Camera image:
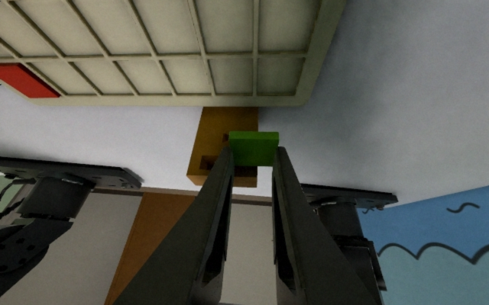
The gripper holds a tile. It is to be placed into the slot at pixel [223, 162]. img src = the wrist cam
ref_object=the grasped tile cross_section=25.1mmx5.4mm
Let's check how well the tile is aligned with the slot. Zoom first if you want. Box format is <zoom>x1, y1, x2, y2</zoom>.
<zoom>150, 80, 340, 270</zoom>
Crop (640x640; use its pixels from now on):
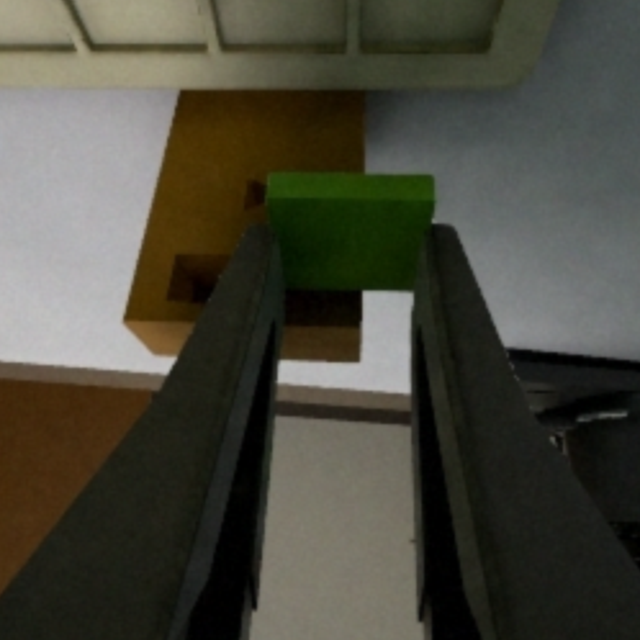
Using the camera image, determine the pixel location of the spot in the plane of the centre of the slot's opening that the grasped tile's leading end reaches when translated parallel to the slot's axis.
(348, 288)
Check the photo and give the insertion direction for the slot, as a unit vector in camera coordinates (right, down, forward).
[0.05, 0.50, 0.87]
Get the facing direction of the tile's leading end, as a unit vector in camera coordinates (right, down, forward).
[0.03, 0.60, 0.80]
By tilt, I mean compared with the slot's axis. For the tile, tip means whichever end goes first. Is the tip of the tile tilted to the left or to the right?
The tip is tilted to the left.
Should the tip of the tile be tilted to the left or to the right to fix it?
The tip should be tilted to the right.
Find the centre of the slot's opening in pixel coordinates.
(246, 279)
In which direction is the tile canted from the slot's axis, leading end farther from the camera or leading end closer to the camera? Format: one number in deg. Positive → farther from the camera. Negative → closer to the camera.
-7
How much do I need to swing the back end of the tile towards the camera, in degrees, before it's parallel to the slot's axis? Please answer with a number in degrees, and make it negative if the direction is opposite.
+7
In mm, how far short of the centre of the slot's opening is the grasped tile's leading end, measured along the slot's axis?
4.0 mm
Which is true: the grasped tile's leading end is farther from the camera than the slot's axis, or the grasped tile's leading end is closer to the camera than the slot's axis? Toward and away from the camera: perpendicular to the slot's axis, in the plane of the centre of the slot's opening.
closer
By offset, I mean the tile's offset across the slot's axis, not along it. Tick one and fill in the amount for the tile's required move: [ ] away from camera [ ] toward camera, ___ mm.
Away from camera, 6.3 mm
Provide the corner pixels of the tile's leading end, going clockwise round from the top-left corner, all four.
(282, 265), (416, 268), (417, 292), (279, 289)
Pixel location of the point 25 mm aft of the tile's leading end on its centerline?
(350, 185)
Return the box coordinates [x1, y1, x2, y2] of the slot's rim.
[165, 253, 325, 306]
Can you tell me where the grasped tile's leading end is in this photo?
(348, 278)
